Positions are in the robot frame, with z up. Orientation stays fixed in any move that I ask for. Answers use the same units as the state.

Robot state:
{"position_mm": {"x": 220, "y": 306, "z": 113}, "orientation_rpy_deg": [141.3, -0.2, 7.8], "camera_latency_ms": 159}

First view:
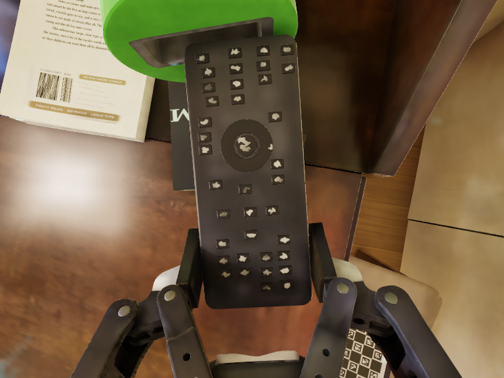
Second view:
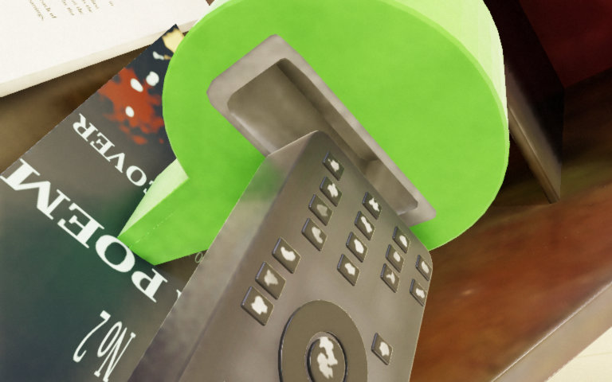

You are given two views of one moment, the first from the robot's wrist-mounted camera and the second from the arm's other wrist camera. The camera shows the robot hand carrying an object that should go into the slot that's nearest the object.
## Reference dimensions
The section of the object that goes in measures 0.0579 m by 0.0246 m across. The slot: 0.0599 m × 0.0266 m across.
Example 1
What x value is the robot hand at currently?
220
